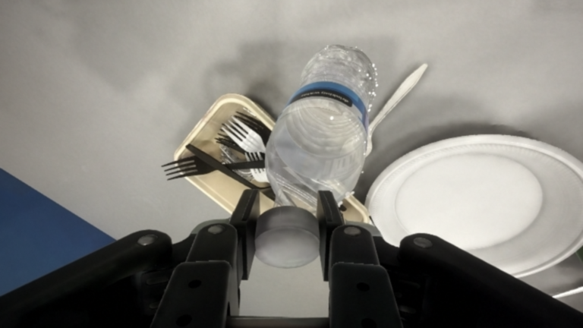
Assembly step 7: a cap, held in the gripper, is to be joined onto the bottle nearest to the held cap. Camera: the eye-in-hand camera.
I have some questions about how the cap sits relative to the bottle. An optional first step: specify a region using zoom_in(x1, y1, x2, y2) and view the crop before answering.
zoom_in(230, 150, 340, 260)
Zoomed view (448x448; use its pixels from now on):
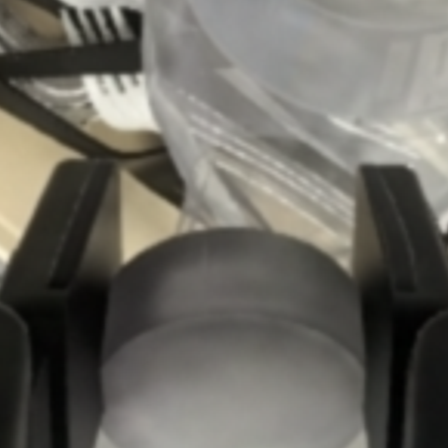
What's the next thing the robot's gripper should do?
Swing the cap's rear end 14.7° left, pivoting on its leading end. Move the cap 1.5 mm right and 1.5 mm away from the camera. Then push it straight on.
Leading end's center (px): (232, 315)
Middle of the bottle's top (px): (262, 265)
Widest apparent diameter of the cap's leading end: 266 px
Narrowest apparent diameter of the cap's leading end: 174 px
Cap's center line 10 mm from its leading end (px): (232, 391)
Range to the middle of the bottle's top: 13.9 cm
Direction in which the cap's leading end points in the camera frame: [-0.01, -0.62, 0.79]
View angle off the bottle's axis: 48.2°
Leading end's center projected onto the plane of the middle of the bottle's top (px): (253, 252)
